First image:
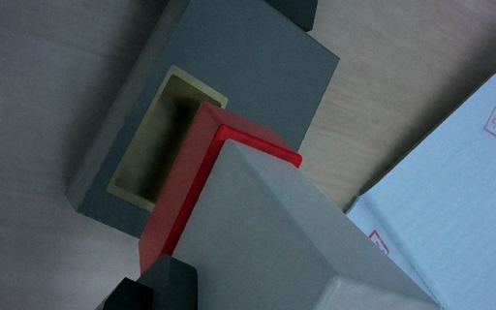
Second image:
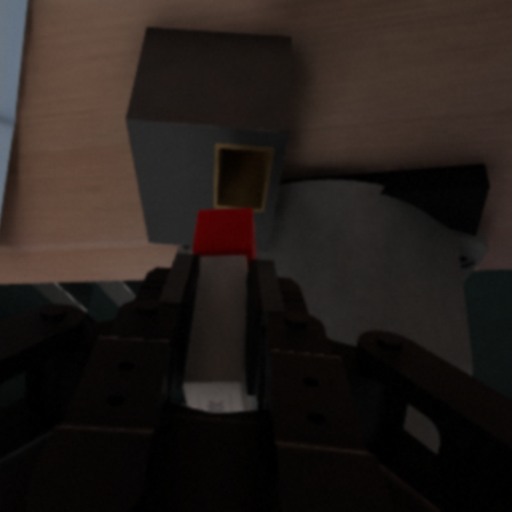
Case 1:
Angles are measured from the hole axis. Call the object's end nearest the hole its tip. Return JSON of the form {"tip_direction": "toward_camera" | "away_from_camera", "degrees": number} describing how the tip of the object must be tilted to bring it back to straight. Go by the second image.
{"tip_direction": "toward_camera", "degrees": 19}
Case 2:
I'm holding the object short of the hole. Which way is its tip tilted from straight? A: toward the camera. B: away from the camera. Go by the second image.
B
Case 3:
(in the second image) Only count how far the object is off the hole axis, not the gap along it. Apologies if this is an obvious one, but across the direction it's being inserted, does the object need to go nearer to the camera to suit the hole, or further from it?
further
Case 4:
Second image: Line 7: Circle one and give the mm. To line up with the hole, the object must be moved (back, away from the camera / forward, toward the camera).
Back, away from the camera, 10 mm
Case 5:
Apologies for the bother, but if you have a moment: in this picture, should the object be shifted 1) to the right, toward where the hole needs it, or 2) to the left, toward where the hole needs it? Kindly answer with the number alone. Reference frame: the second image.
1
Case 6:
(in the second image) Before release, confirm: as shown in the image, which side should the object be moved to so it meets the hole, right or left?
Right
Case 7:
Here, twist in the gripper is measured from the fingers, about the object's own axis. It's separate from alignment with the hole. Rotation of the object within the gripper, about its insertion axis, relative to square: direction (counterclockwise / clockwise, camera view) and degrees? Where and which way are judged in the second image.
counterclockwise, 9°
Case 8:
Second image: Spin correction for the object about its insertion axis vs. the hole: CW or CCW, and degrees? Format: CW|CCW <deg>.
CW 8
